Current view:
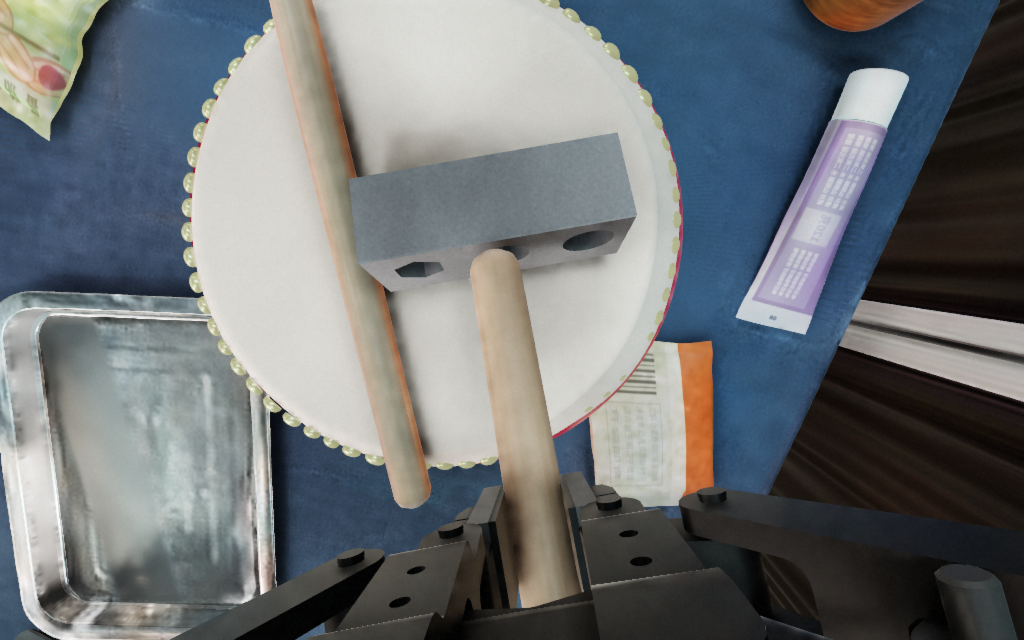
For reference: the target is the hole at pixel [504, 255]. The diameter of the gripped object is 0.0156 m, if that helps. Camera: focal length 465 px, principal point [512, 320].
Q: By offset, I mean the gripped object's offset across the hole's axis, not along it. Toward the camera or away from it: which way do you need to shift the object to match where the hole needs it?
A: Away
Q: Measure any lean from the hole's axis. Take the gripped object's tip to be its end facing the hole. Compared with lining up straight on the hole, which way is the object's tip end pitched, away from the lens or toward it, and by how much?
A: Away from the lens, 5°
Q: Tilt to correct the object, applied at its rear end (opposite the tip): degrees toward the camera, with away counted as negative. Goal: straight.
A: -5°
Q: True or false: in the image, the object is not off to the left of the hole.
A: False
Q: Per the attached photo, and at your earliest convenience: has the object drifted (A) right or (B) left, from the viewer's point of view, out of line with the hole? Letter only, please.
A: B
